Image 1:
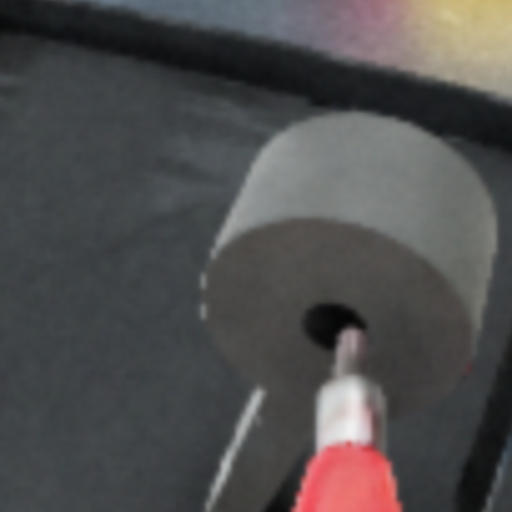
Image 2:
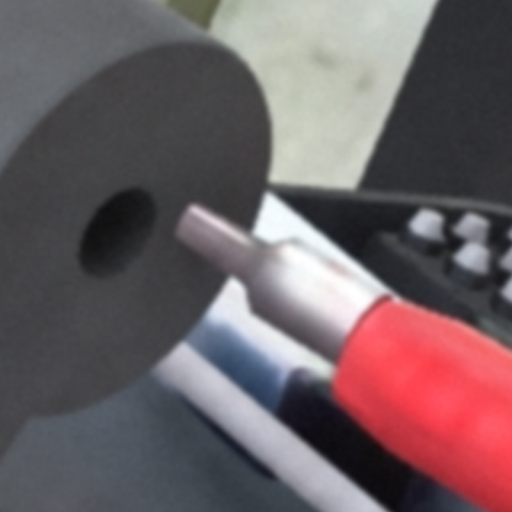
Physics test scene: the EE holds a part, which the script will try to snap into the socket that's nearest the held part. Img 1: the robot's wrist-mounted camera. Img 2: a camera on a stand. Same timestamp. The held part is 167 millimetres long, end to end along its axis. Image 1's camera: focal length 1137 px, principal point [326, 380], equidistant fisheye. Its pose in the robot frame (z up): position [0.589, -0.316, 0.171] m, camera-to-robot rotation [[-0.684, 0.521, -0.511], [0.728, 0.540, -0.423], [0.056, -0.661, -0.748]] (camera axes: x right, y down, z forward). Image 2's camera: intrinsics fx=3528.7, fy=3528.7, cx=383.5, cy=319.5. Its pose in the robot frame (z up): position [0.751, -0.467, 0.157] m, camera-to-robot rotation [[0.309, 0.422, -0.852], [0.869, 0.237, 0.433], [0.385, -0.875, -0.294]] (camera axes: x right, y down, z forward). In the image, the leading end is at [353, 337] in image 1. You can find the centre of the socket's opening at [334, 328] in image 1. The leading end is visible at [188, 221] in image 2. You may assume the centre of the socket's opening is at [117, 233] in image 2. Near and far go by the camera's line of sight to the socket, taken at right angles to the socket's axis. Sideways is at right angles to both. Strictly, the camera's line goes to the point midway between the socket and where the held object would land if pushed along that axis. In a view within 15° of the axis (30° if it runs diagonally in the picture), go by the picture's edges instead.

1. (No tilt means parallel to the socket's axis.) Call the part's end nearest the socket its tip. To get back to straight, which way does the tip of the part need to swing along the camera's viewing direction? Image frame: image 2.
Away from the camera
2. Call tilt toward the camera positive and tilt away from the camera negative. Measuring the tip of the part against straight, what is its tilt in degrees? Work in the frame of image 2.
+10°
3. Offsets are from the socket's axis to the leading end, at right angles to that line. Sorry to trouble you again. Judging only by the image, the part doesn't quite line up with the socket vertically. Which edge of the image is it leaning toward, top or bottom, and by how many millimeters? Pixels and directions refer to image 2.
Top, 3.7 mm
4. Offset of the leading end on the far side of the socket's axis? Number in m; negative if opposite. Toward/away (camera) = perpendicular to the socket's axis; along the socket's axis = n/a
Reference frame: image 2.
0.0015
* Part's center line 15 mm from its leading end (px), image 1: [349, 446]
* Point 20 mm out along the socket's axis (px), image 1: [290, 465]
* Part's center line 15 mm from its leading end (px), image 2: [351, 318]
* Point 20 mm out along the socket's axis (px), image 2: [304, 366]
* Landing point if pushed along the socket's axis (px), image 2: [156, 199]
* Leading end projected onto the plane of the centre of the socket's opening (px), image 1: [360, 314]
